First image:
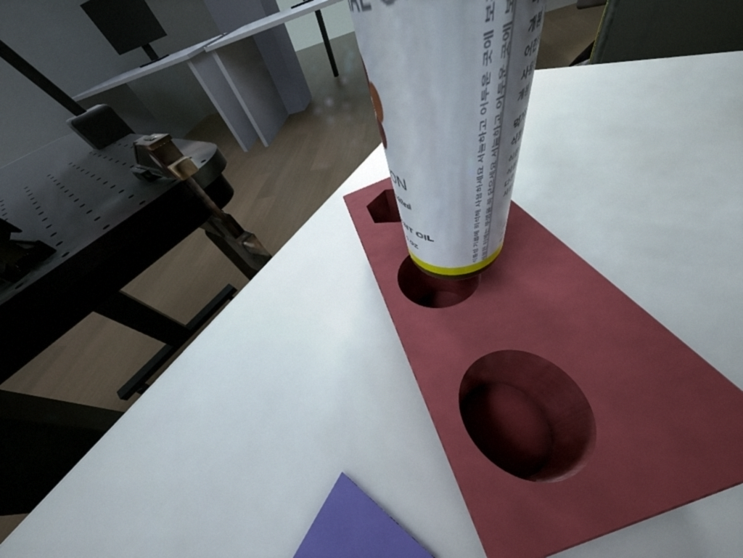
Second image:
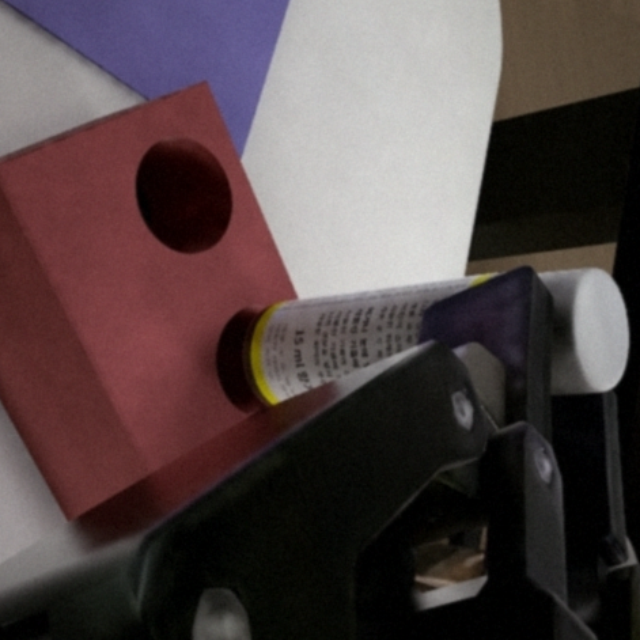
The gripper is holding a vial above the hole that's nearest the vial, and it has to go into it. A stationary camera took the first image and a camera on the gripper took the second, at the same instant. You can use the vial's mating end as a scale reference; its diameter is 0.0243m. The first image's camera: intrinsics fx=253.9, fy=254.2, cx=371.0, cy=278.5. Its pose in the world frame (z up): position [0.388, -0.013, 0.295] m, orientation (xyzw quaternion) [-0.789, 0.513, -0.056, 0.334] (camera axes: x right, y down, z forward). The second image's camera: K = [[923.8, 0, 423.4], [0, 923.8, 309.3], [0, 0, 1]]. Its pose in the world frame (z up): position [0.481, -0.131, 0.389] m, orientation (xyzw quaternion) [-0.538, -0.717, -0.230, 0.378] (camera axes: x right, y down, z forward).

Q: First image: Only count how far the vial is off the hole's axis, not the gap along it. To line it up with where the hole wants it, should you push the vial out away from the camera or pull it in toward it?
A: Push out

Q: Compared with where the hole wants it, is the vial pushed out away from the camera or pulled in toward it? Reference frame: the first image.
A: Pulled in

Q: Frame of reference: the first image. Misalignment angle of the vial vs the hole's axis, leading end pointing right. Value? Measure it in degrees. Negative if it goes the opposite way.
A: 0

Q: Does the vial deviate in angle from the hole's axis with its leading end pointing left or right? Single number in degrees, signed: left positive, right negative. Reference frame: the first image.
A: 0

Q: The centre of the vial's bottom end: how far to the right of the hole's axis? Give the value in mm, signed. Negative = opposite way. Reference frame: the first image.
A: 4.8

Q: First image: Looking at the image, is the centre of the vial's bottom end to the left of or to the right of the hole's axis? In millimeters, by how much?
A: right, 4.8 mm
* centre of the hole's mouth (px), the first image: [437, 273]
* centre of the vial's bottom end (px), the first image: [453, 247]
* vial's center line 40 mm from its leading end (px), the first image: [449, 73]
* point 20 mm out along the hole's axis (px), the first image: [433, 226]
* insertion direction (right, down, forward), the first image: [0.25, 0.59, 0.77]
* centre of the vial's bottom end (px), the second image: [280, 356]
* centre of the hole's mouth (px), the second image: [260, 360]
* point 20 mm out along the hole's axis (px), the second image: [322, 356]
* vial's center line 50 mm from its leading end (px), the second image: [468, 342]
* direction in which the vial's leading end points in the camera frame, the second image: [-0.79, 0.08, 0.60]
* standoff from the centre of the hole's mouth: 12.0 mm
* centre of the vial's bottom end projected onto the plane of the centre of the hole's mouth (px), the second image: [243, 359]
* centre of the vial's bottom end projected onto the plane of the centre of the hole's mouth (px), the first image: [453, 274]

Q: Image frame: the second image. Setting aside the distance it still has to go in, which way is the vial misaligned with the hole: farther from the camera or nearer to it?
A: Nearer

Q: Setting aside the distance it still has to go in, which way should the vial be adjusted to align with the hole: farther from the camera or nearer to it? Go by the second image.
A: Farther

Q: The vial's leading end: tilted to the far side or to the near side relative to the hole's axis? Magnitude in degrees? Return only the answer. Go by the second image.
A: 0°

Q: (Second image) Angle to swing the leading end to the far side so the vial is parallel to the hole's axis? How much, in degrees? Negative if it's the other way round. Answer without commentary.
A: 0
